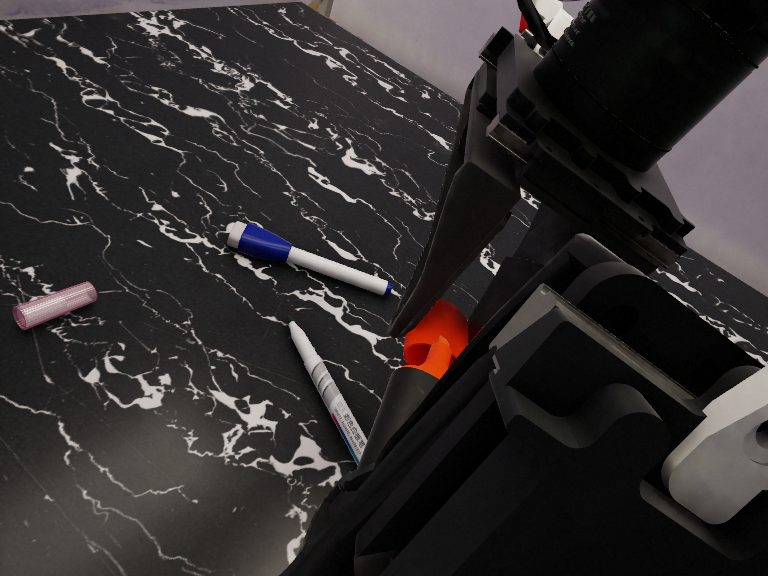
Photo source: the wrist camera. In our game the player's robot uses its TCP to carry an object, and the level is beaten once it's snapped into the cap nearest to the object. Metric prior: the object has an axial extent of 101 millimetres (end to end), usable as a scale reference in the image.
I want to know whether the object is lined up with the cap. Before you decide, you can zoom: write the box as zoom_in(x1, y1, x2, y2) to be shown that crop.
zoom_in(340, 250, 540, 450)
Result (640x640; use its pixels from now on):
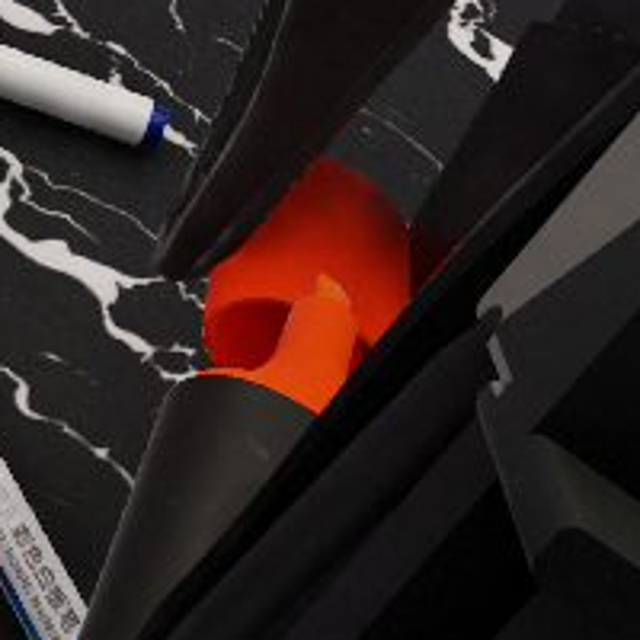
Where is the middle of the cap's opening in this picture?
[305, 366]
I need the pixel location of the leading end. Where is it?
[335, 282]
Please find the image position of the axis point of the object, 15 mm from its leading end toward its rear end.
[306, 374]
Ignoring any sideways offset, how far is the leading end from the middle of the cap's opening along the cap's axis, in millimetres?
2.9 mm
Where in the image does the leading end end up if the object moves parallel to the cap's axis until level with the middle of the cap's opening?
[336, 266]
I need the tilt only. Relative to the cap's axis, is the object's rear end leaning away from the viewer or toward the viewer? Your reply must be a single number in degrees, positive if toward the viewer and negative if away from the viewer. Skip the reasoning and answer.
-3.7
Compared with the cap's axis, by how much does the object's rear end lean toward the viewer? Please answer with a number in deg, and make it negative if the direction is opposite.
-3.7
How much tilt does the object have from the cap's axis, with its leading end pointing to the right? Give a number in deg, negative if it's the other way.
8.4
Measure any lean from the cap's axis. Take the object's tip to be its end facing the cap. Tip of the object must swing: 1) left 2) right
1
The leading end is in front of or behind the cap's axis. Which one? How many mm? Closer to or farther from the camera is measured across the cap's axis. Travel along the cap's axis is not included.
15.6 mm in front
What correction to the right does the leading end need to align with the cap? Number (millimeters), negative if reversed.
-2.5
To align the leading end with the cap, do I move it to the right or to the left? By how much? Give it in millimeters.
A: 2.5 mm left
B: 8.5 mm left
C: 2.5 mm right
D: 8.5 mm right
A
